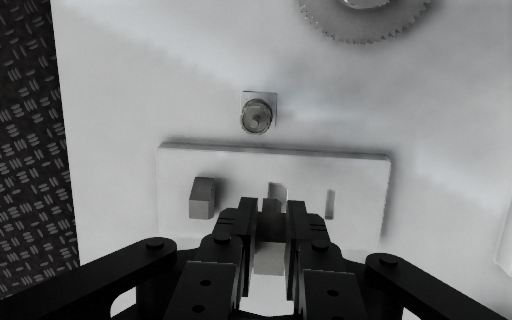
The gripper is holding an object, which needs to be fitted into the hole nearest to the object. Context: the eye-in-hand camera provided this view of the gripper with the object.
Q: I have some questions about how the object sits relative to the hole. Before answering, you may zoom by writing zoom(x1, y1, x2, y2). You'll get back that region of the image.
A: zoom(200, 160, 340, 300)
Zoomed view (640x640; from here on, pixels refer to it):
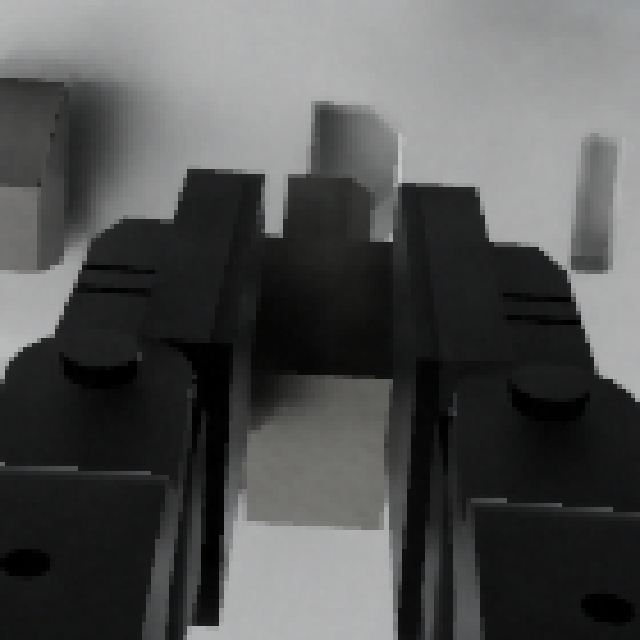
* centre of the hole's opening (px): [354, 182]
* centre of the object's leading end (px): [328, 237]
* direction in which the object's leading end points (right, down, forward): [0.07, -0.63, 0.78]
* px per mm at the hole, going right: 9.0
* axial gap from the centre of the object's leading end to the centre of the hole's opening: 25.4 mm
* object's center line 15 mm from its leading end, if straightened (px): [323, 309]
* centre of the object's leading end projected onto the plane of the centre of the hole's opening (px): [334, 138]
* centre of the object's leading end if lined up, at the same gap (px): [350, 287]

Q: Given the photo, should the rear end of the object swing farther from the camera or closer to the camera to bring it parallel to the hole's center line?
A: closer

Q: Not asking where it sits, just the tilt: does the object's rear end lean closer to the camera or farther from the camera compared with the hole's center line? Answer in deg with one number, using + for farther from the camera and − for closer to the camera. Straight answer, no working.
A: 21

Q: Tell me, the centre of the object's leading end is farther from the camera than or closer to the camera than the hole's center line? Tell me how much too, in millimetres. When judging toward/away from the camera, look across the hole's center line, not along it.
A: 5.3 mm closer

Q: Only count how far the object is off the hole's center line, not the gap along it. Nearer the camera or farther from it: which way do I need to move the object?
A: Farther from it.
